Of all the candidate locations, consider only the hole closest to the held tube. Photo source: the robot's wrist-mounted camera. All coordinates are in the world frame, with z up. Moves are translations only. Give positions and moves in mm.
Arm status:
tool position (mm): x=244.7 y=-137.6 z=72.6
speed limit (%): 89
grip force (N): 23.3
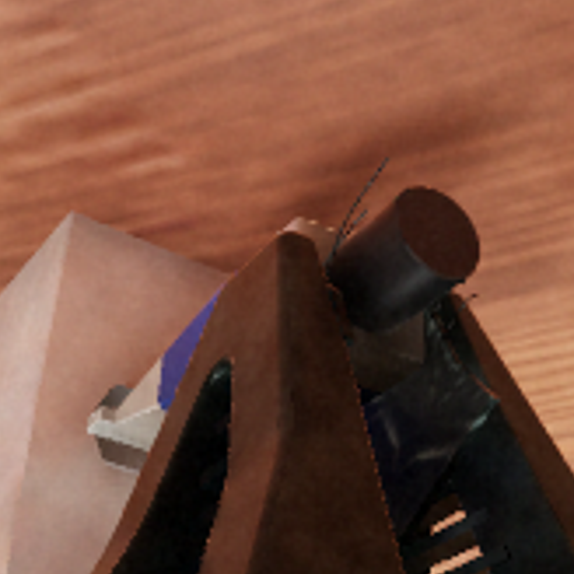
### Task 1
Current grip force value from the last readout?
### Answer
23.3 N
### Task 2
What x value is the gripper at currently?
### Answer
244.7
